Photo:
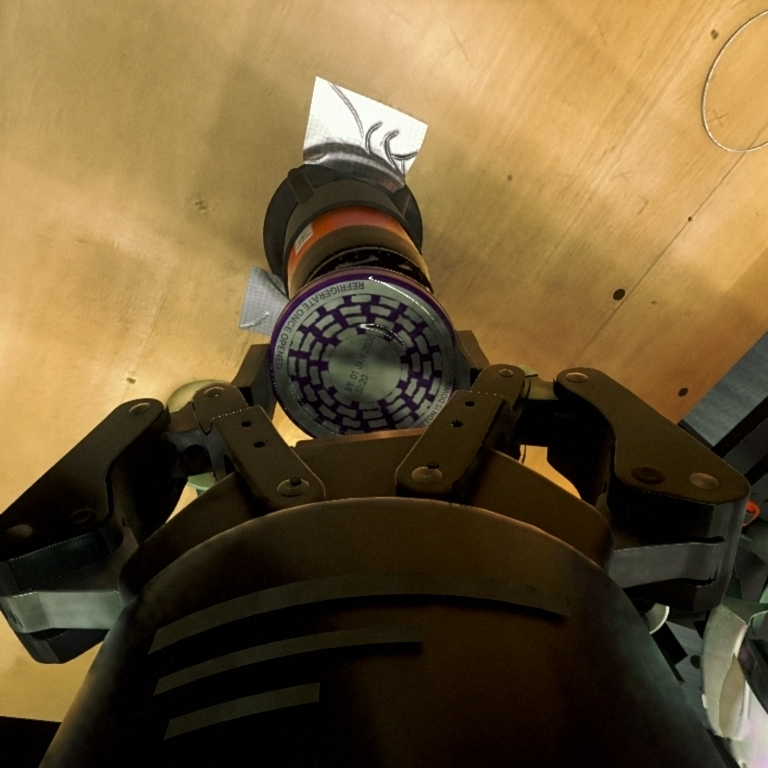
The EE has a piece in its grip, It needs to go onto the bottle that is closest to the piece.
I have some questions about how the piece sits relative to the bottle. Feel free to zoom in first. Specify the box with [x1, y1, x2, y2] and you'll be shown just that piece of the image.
[130, 130, 530, 530]
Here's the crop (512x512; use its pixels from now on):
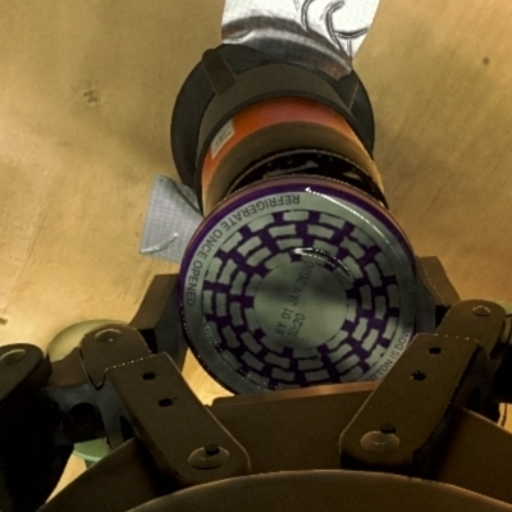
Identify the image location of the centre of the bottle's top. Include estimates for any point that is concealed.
(308, 250)
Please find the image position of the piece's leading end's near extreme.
(265, 178)
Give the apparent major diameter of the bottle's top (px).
171
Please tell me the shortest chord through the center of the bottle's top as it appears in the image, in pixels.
153
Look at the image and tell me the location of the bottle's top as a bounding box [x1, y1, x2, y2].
[222, 167, 391, 323]
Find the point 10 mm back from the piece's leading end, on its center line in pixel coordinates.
(300, 309)
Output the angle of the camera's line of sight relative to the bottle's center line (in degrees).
27
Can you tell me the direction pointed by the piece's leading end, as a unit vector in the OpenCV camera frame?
[-0.04, -0.40, 0.92]
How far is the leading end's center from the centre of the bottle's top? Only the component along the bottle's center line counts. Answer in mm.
49.0 mm
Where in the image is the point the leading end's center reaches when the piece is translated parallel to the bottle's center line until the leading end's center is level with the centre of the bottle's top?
(281, 226)
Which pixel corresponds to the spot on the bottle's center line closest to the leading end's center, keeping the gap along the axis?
(332, 323)
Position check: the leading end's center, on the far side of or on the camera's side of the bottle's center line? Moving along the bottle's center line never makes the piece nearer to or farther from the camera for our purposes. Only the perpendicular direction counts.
Camera's side
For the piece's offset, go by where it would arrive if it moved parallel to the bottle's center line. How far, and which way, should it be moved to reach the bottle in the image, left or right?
6.5 mm right
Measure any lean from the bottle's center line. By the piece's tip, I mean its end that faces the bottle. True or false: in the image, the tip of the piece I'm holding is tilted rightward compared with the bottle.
True
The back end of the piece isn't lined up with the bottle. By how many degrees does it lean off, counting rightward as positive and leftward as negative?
-4°
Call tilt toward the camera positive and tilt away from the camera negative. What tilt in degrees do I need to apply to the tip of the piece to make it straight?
+10°
